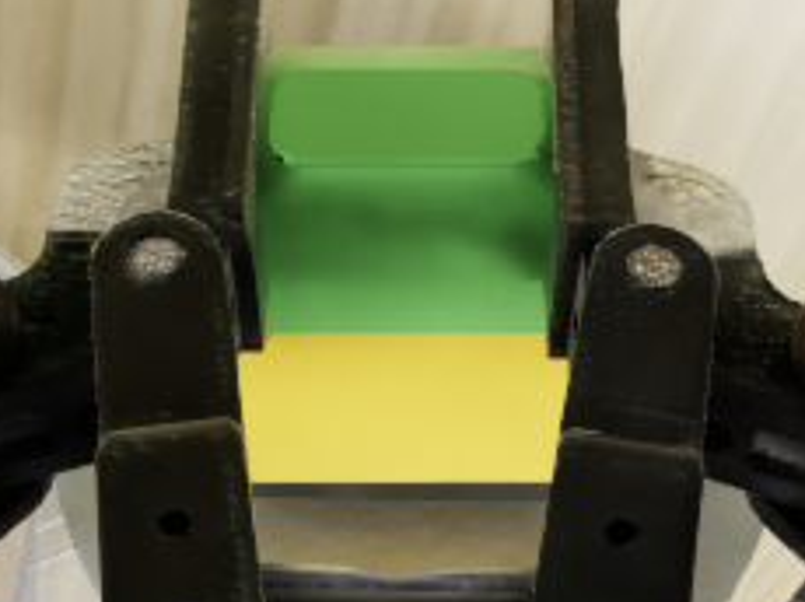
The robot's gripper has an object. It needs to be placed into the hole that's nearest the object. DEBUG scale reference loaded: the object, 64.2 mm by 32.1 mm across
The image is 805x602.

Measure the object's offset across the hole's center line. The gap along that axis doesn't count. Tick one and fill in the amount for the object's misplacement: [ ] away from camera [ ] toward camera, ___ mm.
Toward camera, 2.9 mm
